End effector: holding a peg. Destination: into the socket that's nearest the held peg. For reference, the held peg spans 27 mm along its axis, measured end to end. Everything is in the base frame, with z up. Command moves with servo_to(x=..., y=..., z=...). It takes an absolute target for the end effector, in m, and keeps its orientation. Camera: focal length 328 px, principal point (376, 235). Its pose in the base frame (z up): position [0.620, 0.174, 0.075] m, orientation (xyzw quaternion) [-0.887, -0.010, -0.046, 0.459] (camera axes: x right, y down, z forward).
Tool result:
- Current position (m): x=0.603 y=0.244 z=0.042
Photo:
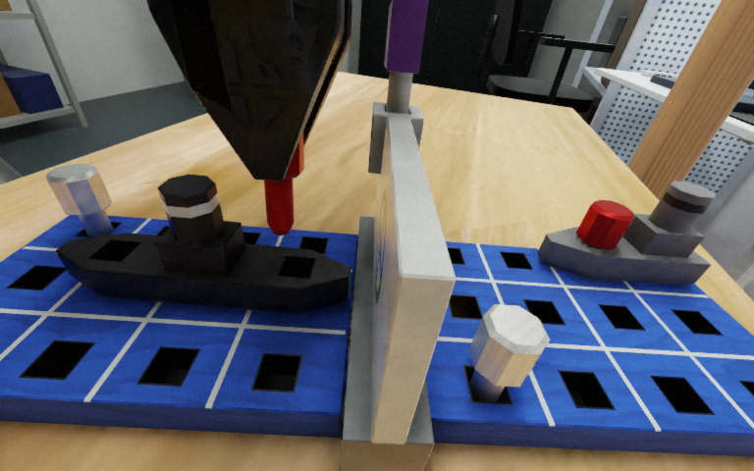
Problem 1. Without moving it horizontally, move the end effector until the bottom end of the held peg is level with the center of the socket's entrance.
servo_to(x=0.603, y=0.244, z=0.036)
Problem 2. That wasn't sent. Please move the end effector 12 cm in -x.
servo_to(x=0.483, y=0.244, z=0.042)
